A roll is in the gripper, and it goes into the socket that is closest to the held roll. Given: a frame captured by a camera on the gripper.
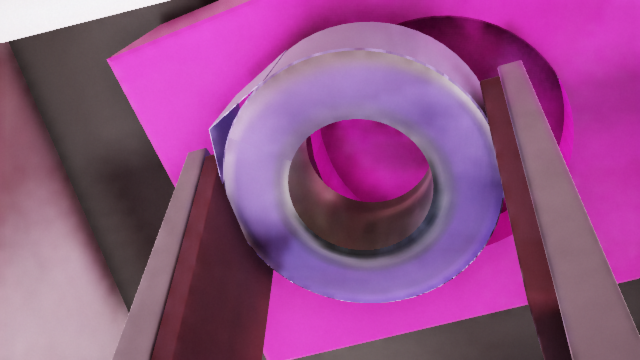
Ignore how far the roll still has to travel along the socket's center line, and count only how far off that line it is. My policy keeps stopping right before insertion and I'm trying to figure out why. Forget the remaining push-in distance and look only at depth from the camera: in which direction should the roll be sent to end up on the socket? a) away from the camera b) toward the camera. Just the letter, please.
a
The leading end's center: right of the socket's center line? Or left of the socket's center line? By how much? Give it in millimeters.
left, 12.6 mm
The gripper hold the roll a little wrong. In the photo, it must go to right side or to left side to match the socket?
Right side
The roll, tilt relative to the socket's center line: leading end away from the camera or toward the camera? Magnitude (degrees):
0.0 deg
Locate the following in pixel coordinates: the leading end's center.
(360, 142)
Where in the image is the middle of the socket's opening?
(431, 140)
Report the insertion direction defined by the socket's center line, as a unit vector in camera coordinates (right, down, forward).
[0.15, -0.43, 0.89]
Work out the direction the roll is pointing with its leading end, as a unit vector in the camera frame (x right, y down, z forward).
[0.15, -0.43, 0.89]
